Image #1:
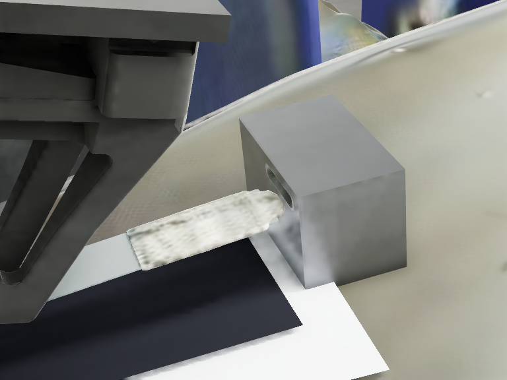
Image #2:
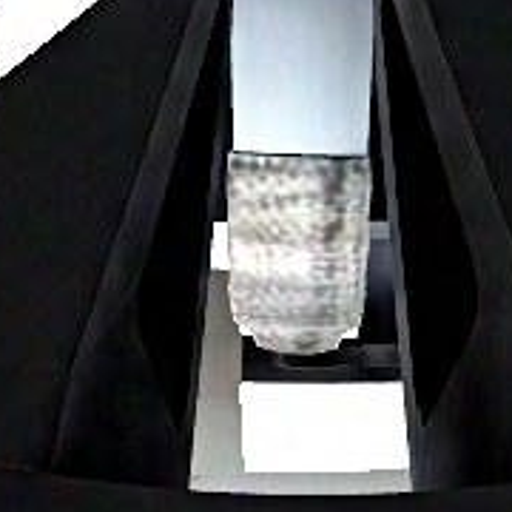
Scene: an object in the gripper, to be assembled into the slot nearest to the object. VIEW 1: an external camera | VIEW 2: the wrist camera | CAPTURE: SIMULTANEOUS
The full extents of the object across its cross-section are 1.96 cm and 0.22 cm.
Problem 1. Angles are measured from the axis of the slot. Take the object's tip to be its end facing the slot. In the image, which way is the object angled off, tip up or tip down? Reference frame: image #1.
Tip up
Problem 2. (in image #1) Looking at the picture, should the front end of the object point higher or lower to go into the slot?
lower
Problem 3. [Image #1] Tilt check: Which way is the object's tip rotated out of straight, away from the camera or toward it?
The tip is rotated 2° toward the camera.
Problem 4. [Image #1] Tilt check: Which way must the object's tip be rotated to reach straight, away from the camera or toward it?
The tip must be rotated 2° away from the camera.
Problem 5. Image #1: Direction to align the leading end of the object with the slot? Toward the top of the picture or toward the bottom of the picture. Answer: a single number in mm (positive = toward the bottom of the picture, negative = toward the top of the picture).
-4.3
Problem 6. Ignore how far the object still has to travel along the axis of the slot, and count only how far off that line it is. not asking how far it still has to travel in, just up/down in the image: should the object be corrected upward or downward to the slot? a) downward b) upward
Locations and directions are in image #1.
b
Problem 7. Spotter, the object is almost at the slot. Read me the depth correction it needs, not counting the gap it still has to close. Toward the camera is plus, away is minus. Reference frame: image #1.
-7.0 mm
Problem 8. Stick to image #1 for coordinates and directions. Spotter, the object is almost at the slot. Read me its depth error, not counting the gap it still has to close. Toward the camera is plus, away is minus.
+7.0 mm
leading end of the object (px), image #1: (280, 201)
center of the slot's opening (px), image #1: (279, 186)
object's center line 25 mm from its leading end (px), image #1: (198, 229)
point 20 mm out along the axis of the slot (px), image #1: (214, 203)
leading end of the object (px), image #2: (296, 349)
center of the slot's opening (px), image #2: (350, 355)
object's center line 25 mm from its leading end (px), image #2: (297, 247)
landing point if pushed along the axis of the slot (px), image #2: (296, 357)
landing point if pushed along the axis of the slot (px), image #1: (289, 199)
